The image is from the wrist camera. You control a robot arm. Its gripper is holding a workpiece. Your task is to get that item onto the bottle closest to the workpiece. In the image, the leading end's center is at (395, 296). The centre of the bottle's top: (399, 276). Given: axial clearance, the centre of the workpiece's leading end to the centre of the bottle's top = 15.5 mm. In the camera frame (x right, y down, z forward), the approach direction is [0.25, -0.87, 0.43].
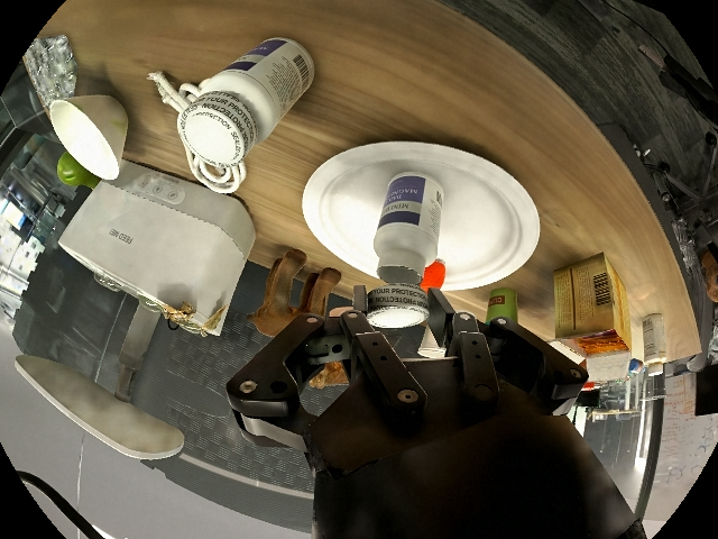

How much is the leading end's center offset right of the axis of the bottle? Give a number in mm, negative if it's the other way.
0

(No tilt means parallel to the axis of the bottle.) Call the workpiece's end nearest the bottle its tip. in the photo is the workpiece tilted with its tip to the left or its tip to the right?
left

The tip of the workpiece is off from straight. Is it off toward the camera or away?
away

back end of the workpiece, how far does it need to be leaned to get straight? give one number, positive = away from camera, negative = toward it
+3.3°

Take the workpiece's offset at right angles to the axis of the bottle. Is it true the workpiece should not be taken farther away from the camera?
No

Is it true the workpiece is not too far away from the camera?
Yes
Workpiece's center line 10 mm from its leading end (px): (396, 310)
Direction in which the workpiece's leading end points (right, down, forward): [0.00, -0.87, 0.50]
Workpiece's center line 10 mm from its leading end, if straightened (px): (392, 310)
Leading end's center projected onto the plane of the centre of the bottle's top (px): (400, 274)
